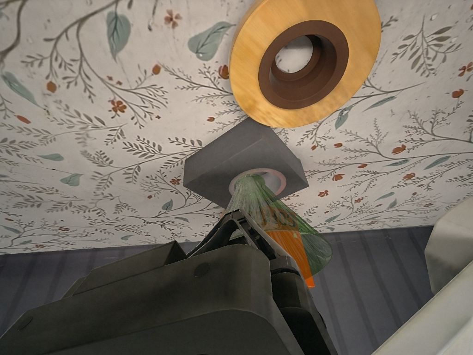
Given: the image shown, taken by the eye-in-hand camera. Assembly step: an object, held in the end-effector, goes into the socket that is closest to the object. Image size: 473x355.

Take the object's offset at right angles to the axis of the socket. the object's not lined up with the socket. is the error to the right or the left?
to the left
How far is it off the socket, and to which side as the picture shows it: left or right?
7.5 mm to the left
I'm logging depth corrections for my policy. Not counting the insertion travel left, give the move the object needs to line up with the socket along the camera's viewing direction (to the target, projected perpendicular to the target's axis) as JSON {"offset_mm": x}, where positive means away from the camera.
{"offset_mm": 24.5}
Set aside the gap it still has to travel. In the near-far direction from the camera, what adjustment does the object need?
Move it farther from the camera.
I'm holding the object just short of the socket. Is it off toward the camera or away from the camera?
It's off toward the camera.
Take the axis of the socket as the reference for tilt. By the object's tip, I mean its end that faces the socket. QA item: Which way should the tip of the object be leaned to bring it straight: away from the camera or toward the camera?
The tip should be leaned 8° toward the camera.
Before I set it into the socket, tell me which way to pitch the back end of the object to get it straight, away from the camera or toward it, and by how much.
Away from the camera by 8°
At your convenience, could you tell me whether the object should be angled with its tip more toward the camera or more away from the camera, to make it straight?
Toward
